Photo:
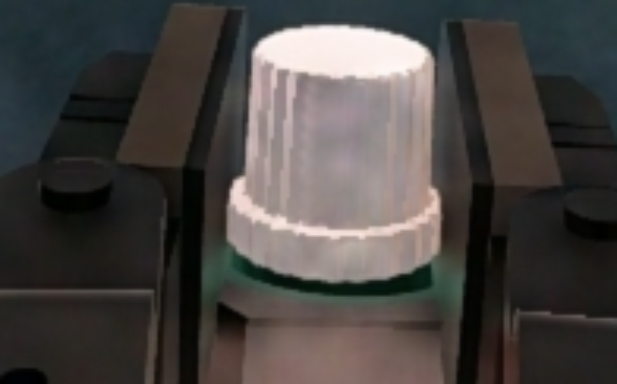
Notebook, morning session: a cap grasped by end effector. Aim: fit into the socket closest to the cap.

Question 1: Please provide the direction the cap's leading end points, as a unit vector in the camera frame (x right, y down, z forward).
[-0.05, 0.98, 0.20]
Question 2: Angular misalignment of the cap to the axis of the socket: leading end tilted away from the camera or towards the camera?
away
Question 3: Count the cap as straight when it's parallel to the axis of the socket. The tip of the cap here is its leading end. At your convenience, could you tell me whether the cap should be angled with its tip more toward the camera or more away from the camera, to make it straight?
Toward
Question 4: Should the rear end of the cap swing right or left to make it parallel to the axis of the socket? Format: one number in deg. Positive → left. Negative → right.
-1
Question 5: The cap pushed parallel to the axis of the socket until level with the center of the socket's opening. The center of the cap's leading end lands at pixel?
(331, 278)
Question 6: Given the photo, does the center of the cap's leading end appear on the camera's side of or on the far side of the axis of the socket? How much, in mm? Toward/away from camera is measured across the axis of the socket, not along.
5.4 mm to the camera's side
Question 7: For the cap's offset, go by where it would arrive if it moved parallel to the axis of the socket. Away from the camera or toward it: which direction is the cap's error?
Toward the camera.
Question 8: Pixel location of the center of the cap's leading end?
(333, 238)
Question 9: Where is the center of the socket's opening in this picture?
(338, 261)
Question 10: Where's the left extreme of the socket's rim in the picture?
(226, 253)
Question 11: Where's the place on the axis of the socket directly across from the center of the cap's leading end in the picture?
(341, 222)
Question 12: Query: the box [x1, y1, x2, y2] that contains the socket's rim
[226, 229, 451, 296]
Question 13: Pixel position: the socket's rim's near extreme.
(336, 295)
